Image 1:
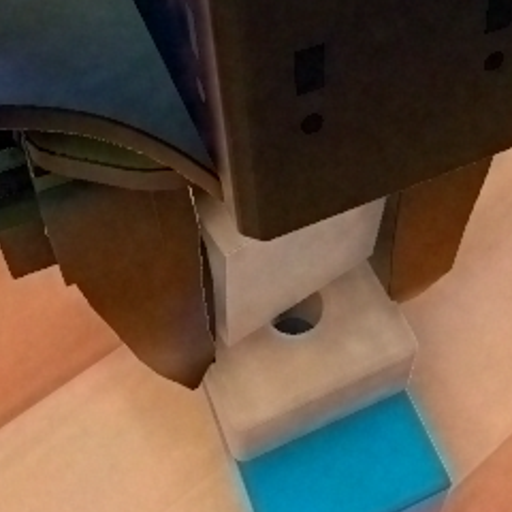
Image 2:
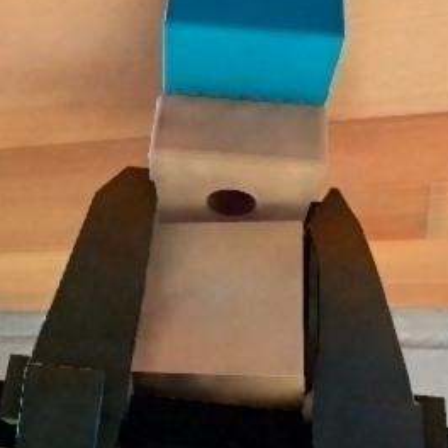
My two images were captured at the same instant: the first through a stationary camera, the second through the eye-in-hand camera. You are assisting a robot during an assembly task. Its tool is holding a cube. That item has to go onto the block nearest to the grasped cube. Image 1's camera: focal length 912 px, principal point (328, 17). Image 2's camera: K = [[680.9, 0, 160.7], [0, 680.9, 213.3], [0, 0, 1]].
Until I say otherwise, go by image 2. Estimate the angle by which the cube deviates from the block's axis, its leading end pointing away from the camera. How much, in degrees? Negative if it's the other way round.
4.1

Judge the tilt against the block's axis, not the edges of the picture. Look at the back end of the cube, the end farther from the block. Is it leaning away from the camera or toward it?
Toward it

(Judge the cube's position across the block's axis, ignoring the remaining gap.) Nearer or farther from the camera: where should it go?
nearer

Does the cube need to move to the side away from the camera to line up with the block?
No

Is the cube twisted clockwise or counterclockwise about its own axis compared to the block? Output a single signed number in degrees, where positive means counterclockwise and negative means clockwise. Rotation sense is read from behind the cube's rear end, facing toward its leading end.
10.9

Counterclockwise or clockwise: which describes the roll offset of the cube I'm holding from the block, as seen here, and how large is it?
Counterclockwise, 10.9°.

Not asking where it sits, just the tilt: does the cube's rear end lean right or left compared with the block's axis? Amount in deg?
right, 0.1°
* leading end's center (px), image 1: (261, 220)
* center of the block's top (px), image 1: (292, 301)
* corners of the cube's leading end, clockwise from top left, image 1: (132, 197), (288, 114), (391, 243), (227, 348)
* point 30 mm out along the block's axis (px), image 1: (294, 191)
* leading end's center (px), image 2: (226, 265)
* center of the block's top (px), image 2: (231, 207)
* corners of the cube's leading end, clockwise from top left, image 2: (136, 223), (302, 220), (306, 302), (166, 301)
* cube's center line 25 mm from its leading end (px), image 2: (217, 388)
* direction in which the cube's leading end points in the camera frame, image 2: [0.12, -0.80, 0.58]
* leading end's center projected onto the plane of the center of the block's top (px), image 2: (228, 239)
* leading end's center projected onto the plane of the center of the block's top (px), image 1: (261, 239)

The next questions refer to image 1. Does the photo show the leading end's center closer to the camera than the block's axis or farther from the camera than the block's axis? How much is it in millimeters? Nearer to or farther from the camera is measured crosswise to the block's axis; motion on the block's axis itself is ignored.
farther, 10.8 mm
